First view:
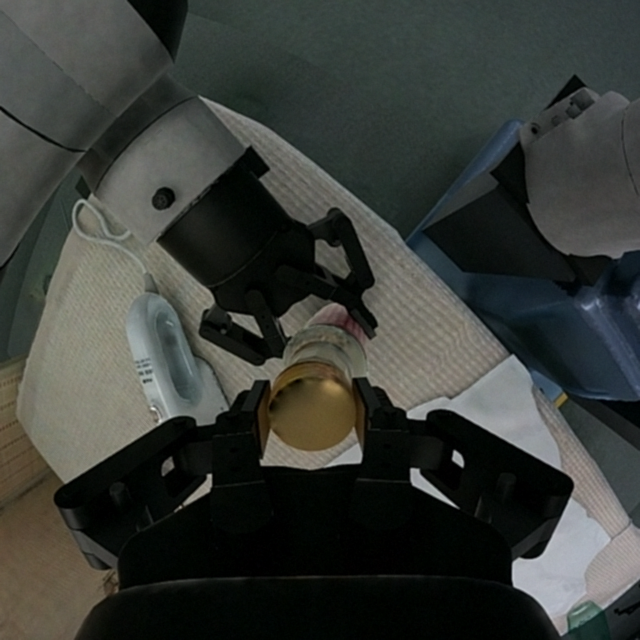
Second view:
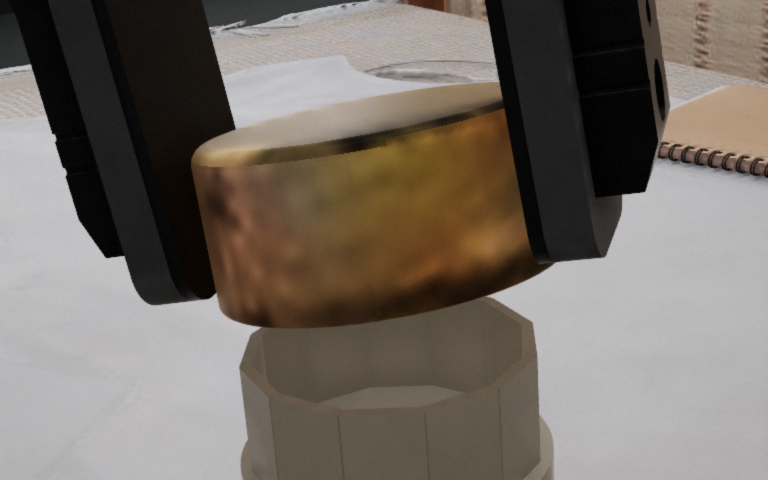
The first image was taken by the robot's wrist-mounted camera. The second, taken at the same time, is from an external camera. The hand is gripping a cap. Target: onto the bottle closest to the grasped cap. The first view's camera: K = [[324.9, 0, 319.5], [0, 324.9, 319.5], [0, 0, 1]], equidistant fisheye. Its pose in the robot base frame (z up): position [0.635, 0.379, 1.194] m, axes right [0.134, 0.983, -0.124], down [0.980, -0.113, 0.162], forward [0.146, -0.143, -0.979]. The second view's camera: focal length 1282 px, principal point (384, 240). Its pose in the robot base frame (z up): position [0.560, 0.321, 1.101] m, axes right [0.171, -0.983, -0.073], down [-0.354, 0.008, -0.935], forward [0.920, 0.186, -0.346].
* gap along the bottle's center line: 8 mm
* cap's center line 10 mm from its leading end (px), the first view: (311, 408)
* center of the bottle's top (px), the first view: (314, 388)
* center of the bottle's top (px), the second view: (389, 344)
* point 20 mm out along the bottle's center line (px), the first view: (308, 403)
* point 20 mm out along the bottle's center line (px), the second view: (376, 180)
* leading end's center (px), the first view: (311, 398)
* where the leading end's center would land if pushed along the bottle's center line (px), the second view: (397, 336)

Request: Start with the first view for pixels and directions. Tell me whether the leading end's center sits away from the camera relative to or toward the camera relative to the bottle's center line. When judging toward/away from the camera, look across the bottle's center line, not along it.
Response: away

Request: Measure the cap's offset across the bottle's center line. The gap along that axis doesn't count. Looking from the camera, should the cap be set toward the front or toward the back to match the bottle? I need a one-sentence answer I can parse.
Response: It should be set toward the front.

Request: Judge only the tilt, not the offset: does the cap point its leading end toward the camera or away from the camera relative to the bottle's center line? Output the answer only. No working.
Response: toward

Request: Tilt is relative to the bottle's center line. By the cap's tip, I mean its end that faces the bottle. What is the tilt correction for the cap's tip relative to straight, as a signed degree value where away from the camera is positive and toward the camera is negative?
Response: +3°
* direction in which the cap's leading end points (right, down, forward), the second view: [0.18, 0.96, 0.21]
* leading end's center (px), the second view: (393, 272)
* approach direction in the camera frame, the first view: [0.12, -0.16, 0.98]
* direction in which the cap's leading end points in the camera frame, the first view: [-0.02, -0.26, 0.96]
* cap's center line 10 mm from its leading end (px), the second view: (377, 188)
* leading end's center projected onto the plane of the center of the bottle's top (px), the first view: (314, 392)
